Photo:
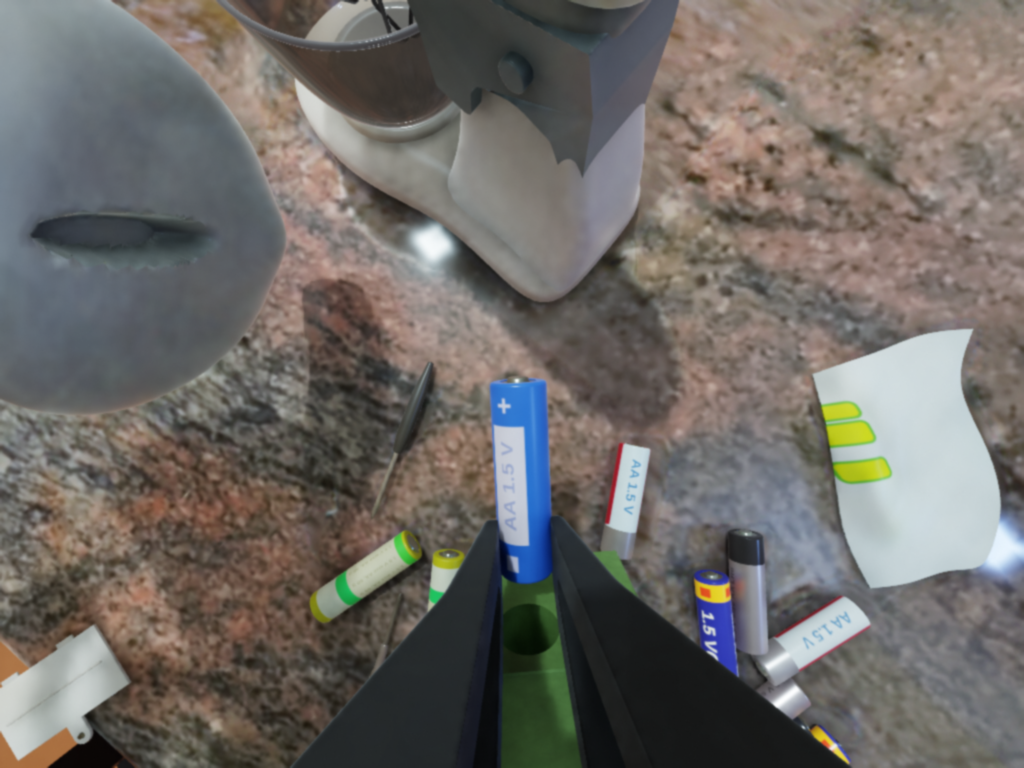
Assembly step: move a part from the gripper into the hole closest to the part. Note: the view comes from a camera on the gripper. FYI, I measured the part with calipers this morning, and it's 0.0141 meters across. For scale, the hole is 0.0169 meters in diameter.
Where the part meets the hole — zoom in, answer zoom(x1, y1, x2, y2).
zoom(320, 310, 680, 670)
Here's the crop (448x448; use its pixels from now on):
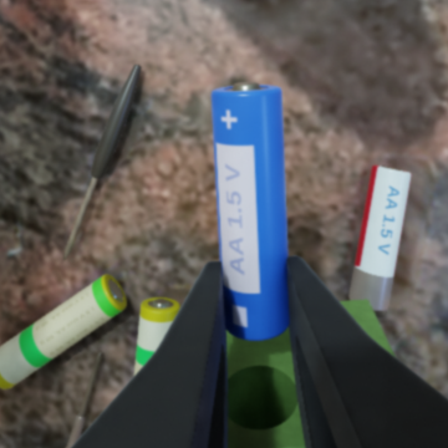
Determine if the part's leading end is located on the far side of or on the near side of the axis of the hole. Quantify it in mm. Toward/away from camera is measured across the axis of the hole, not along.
0 mm
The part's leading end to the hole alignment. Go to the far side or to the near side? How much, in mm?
0 mm
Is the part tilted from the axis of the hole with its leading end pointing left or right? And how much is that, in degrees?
0°
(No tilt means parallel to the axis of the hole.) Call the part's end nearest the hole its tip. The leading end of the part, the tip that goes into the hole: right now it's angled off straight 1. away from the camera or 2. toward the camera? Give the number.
2
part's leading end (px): [256, 323]
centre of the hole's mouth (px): [259, 395]
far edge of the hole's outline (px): [257, 365]
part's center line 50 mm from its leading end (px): [246, 85]
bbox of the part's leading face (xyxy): [223, 305, 290, 344]
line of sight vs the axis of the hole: 45°
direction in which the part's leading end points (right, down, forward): [0.05, 0.99, 0.11]
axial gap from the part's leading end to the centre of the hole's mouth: 18 mm
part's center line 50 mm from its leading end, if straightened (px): [244, 91]
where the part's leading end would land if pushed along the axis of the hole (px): [260, 397]
